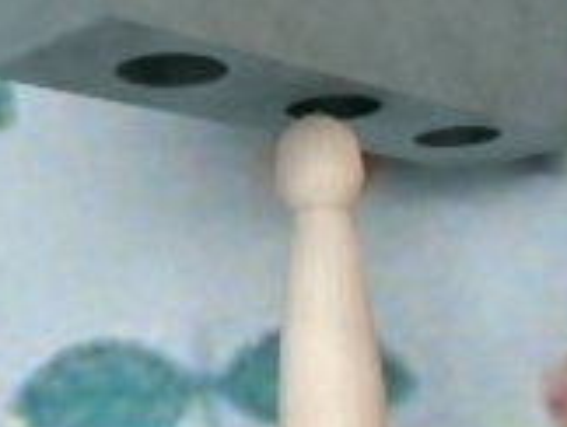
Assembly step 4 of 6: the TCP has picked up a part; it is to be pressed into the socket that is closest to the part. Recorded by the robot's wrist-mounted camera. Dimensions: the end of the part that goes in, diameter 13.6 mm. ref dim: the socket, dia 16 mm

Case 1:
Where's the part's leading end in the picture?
(315, 116)

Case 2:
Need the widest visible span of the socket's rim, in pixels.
98 px

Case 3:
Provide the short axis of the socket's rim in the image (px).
25 px

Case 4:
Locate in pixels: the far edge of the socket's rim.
(334, 120)

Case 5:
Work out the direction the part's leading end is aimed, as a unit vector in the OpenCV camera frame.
[-0.05, -0.95, 0.30]

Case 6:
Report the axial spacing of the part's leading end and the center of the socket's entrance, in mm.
2.8 mm

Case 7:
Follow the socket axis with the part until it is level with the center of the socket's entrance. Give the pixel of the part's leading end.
(314, 99)
